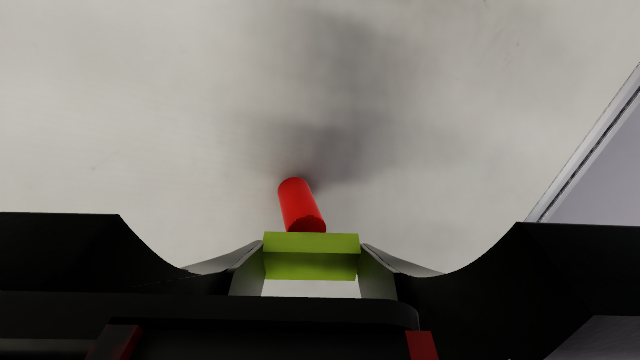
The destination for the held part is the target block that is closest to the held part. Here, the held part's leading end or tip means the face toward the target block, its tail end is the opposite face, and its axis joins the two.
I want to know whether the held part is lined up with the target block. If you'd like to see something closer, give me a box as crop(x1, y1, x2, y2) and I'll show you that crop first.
crop(250, 170, 390, 310)
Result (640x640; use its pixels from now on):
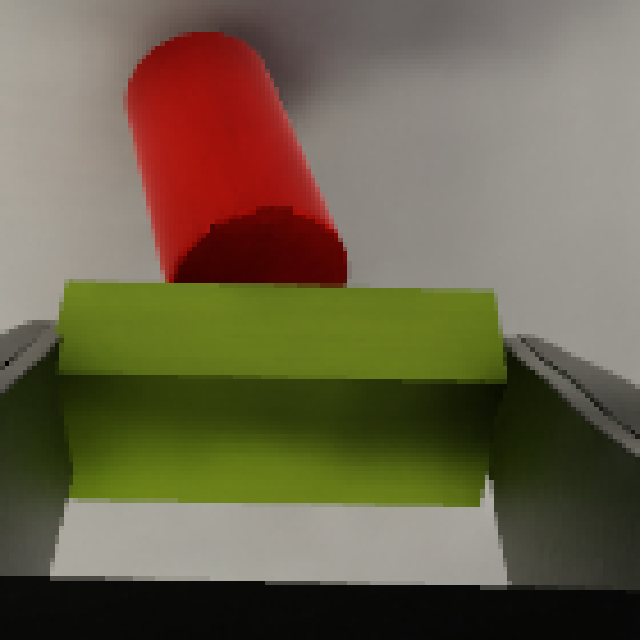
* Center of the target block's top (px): (260, 284)
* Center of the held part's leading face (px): (279, 351)
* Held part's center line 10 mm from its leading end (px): (277, 422)
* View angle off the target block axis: 41°
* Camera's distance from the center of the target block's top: 16.5 cm
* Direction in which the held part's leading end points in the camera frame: [-0.01, -0.63, 0.78]
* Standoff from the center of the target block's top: 13.1 mm
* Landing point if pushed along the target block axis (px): (257, 284)
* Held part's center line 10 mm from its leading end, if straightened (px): (298, 409)
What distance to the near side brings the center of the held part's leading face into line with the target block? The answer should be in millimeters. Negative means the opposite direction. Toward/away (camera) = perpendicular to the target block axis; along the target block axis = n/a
-0.2
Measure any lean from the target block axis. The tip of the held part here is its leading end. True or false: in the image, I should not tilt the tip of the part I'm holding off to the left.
False
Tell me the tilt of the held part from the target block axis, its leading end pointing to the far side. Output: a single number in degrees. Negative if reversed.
-8
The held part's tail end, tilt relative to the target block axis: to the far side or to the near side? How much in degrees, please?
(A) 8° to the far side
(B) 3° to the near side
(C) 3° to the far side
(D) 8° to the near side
A
